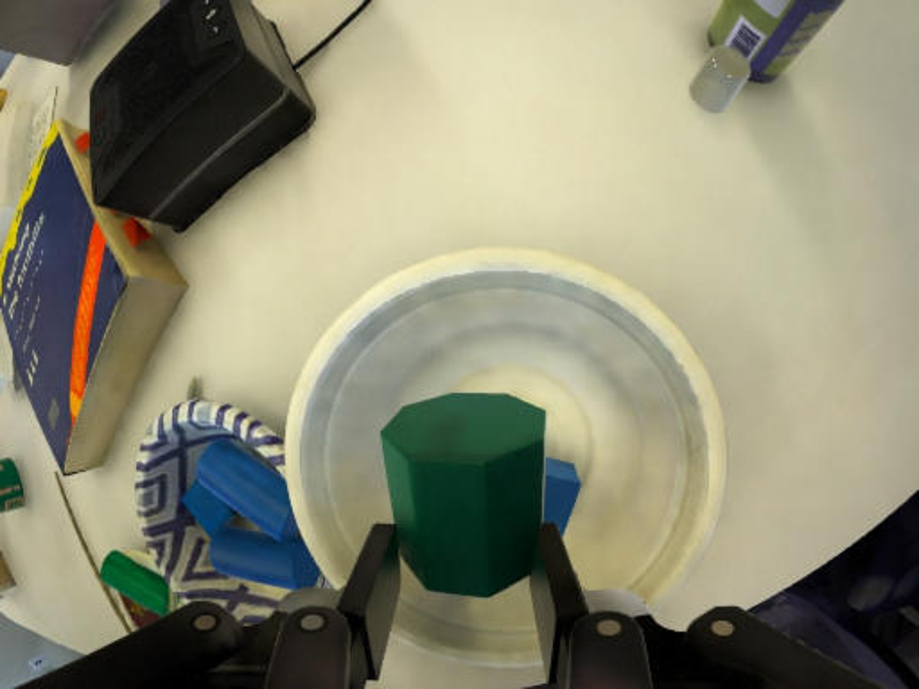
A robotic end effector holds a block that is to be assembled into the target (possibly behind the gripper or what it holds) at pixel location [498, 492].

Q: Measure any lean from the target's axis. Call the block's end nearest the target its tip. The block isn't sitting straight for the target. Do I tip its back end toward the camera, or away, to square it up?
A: Toward
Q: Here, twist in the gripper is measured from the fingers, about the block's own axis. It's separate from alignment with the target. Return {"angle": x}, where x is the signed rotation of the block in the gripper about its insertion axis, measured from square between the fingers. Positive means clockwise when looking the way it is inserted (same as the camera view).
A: {"angle": -3}
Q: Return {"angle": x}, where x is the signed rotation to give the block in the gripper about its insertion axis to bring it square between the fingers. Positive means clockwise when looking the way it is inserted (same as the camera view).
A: {"angle": 3}
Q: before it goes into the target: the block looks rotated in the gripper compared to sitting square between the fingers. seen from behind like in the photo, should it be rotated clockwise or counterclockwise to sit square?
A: clockwise
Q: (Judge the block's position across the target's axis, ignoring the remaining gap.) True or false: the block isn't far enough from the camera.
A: True
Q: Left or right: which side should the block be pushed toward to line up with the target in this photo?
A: right
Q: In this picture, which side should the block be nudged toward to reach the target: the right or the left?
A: It should be nudged toward the right.
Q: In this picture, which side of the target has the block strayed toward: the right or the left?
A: It has strayed toward the left.
